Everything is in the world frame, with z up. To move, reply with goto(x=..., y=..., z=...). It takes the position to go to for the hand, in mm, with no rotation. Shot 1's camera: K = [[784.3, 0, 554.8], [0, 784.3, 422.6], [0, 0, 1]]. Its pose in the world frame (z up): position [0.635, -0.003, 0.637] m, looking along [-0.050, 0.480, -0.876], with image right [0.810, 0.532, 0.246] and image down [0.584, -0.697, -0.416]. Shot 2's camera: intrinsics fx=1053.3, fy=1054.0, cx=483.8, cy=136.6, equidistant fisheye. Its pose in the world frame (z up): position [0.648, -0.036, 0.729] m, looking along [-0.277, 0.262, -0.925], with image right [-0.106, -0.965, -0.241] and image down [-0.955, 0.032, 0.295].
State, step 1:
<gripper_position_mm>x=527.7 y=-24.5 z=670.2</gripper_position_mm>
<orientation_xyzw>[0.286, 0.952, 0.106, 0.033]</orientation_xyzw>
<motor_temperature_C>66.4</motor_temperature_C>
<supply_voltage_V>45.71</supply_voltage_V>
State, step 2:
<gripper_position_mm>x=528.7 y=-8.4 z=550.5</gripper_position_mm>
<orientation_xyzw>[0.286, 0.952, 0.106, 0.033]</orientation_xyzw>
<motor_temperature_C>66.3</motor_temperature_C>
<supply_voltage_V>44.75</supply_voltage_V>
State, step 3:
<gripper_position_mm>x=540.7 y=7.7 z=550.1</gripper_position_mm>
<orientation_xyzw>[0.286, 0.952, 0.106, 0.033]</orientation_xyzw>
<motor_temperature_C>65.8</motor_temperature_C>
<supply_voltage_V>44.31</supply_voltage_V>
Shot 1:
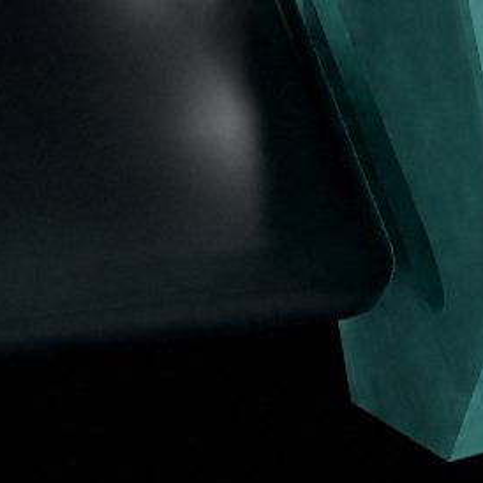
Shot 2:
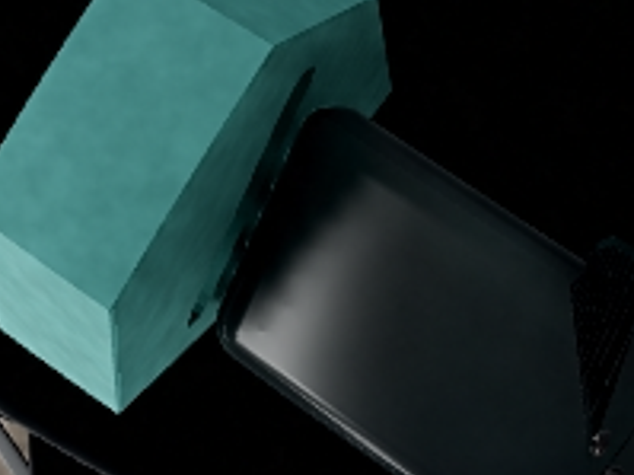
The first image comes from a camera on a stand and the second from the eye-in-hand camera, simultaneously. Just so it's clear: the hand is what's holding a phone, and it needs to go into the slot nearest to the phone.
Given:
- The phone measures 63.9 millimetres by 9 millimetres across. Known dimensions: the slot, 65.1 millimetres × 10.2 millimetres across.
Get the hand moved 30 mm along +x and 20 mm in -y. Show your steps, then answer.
Now at x=540.7 y=7.7 z=550.1
Move by x=30.0 y=-20.0 z=0.0
x: 540.7 + 30.0 = 570.7
y: 7.7 - 20.0 = -12.3
z: 550.1 + 0.0 = 550.1
Answer: goto(x=570.7, y=-12.3, z=550.1)

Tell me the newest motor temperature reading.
65.8 C
